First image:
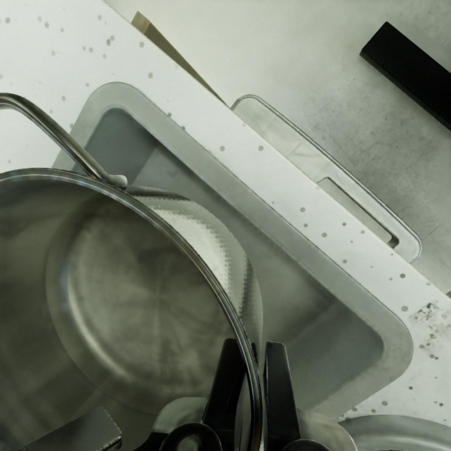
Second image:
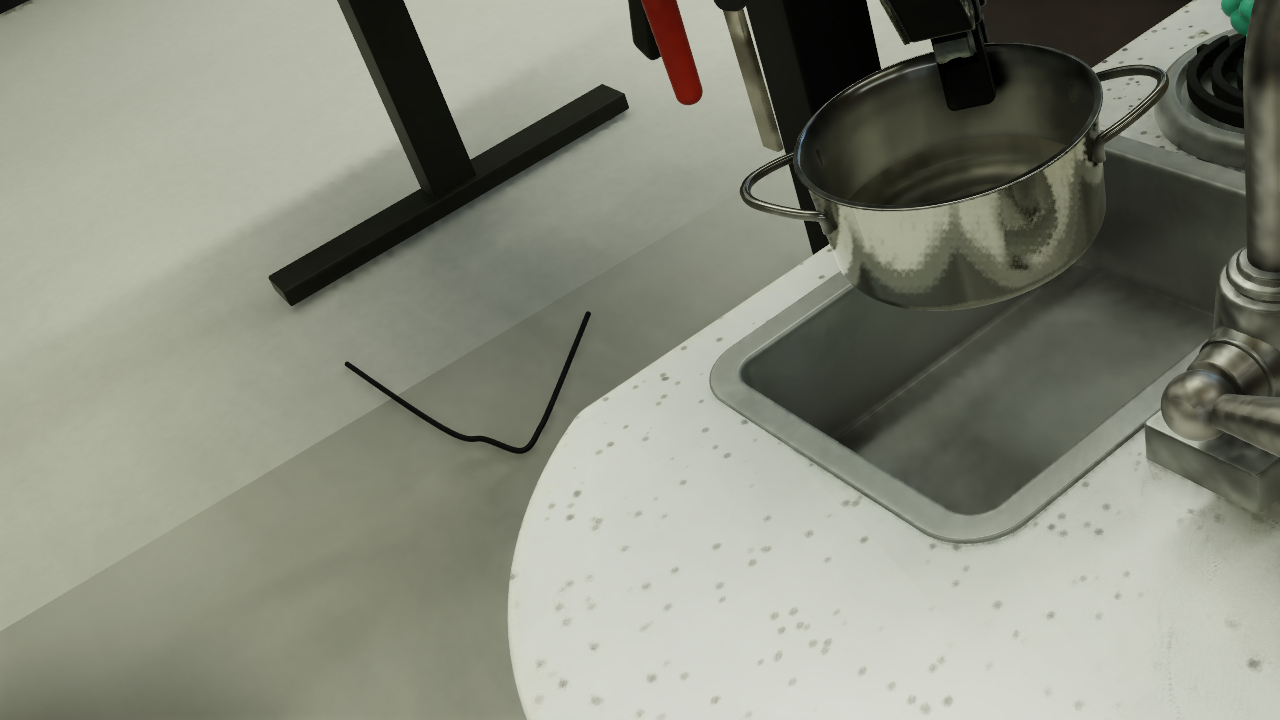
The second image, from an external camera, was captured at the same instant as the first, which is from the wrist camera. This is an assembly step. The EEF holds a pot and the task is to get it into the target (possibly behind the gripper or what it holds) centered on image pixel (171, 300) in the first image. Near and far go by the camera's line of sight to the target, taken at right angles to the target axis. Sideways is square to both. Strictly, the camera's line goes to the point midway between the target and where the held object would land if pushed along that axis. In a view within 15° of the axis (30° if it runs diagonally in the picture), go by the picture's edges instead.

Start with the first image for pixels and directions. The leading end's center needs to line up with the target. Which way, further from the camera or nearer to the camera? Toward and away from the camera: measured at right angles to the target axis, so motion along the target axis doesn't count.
Further

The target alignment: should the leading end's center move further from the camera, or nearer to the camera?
Further

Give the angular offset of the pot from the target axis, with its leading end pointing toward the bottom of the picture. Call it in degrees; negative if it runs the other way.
1

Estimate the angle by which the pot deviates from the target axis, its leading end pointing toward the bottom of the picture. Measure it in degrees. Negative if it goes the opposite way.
1
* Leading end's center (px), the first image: (157, 294)
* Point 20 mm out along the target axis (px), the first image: (157, 315)
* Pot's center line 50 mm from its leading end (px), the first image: (87, 352)
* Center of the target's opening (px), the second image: (1025, 302)
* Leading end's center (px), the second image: (970, 239)
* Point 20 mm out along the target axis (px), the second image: (1019, 266)
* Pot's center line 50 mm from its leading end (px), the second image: (948, 143)
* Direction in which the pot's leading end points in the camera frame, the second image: [0.31, 0.76, 0.57]
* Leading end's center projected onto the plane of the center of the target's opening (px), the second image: (981, 295)
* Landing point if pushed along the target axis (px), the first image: (181, 274)

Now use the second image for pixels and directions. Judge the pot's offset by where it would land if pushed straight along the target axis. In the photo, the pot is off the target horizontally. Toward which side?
The left side

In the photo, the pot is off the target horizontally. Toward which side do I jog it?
The right side
